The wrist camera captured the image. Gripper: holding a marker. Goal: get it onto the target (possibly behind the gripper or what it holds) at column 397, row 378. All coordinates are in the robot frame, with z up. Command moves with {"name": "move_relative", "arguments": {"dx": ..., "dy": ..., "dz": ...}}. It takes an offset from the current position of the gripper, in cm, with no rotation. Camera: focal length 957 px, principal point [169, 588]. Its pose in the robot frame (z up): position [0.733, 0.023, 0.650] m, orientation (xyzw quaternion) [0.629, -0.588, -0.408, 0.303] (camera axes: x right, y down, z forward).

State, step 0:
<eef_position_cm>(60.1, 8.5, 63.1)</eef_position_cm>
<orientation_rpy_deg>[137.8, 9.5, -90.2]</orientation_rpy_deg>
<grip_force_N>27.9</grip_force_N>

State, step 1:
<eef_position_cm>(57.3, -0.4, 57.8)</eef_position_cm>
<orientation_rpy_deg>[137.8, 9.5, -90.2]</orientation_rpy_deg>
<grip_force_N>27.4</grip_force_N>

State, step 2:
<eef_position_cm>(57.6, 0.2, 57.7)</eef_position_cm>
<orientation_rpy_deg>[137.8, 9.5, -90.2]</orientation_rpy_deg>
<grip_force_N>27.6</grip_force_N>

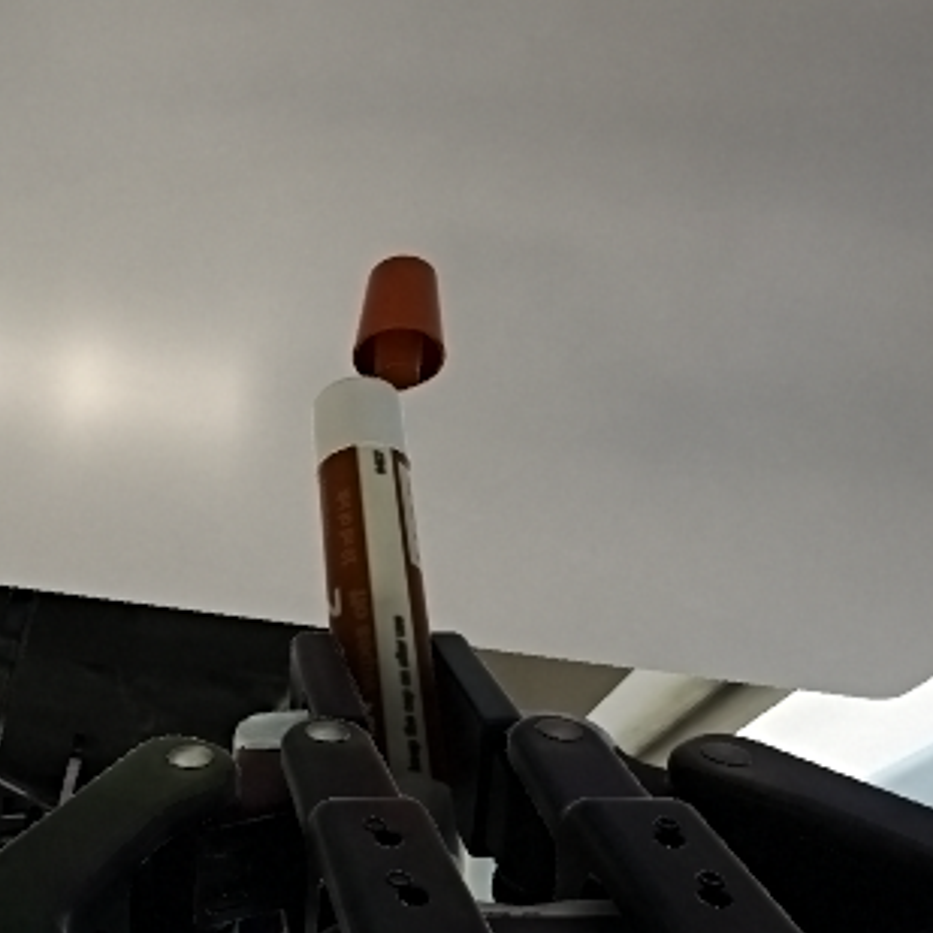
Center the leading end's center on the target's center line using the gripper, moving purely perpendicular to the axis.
{"name": "move_relative", "arguments": {"dx": -0.2, "dy": -0.8, "dz": 0.0}}
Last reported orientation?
[137.8, 9.5, -90.2]
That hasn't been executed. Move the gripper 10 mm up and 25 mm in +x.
{"name": "move_relative", "arguments": {"dx": 2.5, "dy": 0.0, "dz": 1.0}}
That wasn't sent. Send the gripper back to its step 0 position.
{"name": "move_relative", "arguments": {"dx": 2.5, "dy": 8.3, "dz": 5.4}}
